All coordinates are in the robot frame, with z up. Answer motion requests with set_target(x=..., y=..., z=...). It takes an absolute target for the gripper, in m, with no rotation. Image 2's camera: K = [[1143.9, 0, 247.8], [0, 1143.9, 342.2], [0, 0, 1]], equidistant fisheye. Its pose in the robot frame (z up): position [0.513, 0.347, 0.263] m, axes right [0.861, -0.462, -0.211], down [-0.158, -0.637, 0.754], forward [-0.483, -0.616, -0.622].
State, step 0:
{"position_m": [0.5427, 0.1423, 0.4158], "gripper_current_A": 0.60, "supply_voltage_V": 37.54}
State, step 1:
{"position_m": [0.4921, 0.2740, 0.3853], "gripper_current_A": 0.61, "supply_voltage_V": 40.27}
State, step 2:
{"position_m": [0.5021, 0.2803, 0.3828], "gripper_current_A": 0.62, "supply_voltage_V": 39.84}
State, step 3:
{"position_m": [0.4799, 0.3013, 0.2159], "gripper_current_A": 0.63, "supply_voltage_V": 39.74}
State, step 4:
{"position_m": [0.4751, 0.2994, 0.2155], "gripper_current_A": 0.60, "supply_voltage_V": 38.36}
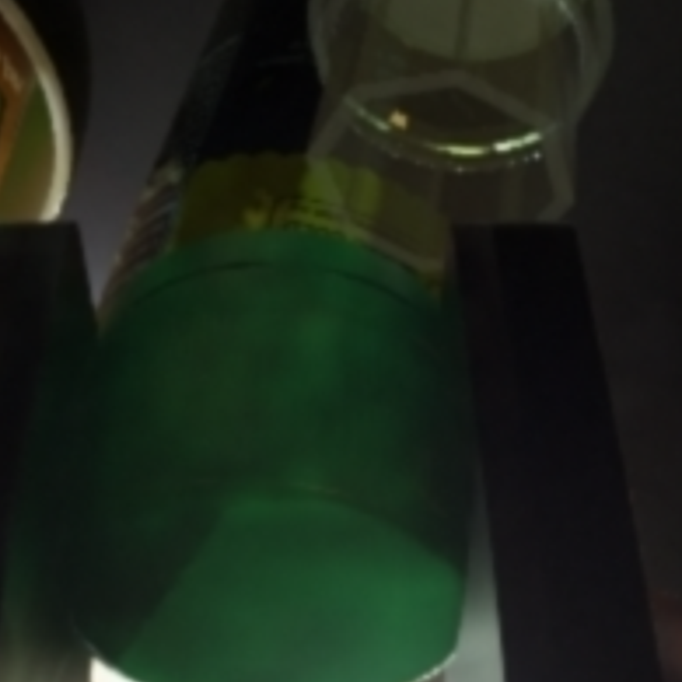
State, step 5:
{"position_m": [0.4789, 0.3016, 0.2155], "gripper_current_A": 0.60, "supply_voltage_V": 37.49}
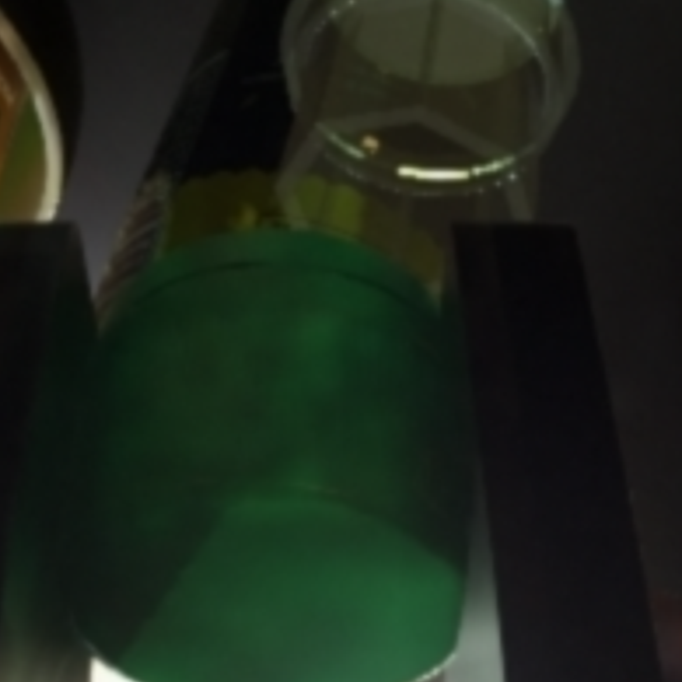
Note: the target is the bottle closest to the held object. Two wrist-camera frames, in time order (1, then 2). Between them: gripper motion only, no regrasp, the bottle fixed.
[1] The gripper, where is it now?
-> [0.4789, 0.3016, 0.2155]

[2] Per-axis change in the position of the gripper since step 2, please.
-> [-0.0232, 0.0213, -0.1673]
